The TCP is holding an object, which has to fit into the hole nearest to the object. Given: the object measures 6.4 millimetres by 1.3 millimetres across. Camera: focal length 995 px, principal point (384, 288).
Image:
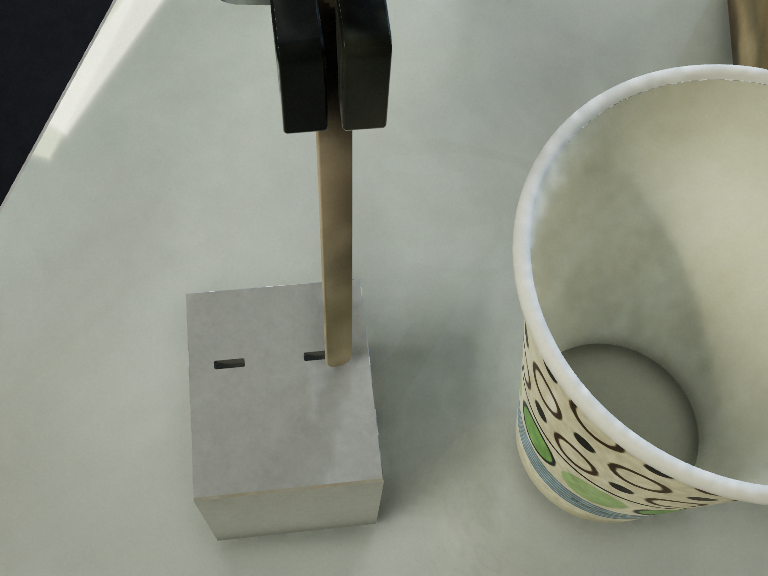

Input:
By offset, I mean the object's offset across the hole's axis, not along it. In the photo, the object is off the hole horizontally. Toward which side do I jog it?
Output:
The left side

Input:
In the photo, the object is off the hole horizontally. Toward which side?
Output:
The right side

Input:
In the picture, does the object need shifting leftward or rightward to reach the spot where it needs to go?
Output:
It needs shifting leftward.

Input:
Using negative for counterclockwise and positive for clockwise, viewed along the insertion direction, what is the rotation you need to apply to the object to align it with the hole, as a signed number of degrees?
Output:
+14°

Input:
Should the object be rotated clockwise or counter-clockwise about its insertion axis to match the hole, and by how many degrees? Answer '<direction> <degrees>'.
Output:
clockwise 14

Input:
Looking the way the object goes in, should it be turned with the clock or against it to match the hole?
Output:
With it

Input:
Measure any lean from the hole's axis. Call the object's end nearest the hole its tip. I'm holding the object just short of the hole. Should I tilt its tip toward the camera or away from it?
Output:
Away from the camera.

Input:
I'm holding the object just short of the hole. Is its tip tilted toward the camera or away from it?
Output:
Toward the camera.

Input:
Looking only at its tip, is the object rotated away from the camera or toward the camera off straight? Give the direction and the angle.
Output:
Toward the camera, 11°

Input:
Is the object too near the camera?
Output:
Yes

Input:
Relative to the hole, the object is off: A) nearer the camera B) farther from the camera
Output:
A

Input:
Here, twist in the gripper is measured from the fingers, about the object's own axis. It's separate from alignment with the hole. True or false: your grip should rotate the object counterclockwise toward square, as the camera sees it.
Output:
False

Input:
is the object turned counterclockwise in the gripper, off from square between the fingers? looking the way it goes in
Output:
yes
